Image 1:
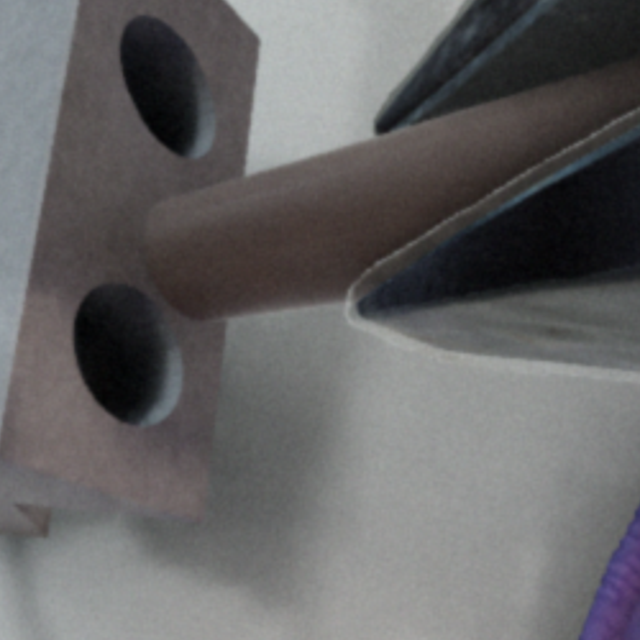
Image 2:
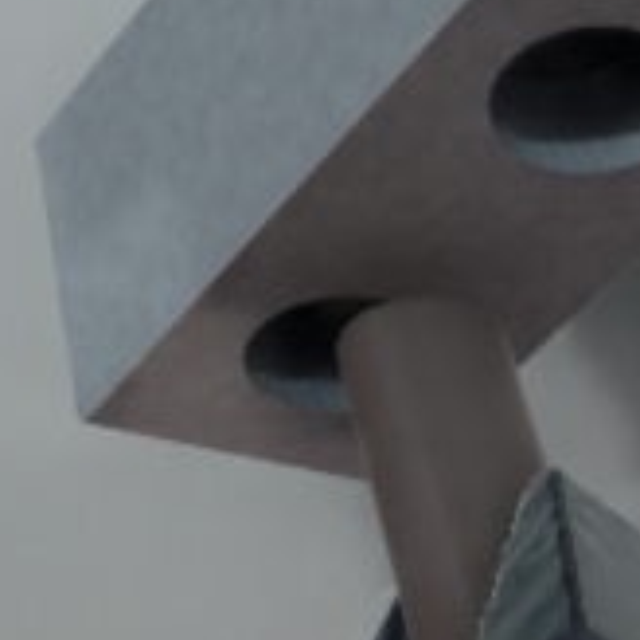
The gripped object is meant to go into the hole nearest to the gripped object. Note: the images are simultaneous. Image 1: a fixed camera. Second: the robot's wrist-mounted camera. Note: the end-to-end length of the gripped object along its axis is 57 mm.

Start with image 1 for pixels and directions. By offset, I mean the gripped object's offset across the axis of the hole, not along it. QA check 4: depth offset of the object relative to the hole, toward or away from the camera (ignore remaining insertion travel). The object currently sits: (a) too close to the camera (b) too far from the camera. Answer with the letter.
b
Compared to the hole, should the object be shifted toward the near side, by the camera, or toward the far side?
Toward the near side, 3.5 mm.
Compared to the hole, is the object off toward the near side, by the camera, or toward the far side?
Toward the far side, 3.5 mm.
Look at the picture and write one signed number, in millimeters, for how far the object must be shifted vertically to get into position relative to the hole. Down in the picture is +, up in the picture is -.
+8.9 mm
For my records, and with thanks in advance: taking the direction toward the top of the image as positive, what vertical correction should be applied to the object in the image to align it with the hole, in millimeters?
-8.9 mm
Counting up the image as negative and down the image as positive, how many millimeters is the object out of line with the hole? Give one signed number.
-8.9 mm
